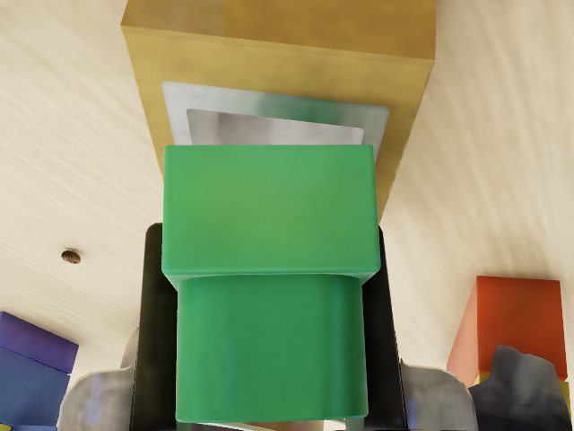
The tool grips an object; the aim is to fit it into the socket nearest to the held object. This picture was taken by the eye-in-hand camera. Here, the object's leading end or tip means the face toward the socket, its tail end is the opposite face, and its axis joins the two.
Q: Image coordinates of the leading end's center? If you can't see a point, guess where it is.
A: (265, 202)

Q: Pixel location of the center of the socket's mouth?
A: (272, 203)

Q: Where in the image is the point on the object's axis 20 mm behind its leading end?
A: (266, 305)

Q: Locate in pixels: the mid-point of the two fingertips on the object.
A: (265, 242)

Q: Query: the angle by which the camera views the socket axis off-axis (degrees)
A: 61

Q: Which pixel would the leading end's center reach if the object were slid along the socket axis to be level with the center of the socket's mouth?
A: (272, 156)

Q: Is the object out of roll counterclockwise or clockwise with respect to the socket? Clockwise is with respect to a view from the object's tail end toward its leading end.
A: clockwise

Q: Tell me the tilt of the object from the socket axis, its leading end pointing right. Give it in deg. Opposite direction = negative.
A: -9

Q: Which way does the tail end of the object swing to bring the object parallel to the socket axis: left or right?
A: left

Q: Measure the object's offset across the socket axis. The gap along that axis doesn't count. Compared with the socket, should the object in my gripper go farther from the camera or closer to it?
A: It should go farther from the camera.

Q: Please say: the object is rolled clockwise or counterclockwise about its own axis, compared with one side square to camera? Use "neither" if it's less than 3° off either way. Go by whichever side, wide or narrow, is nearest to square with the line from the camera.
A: neither

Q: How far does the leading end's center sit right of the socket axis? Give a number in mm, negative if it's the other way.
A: -1.6

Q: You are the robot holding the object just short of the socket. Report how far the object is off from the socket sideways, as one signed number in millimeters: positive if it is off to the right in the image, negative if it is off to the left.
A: -1.6 mm

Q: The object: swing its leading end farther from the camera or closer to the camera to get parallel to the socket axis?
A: farther

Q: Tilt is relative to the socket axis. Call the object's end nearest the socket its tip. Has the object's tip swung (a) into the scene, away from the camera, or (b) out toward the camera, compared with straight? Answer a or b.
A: b
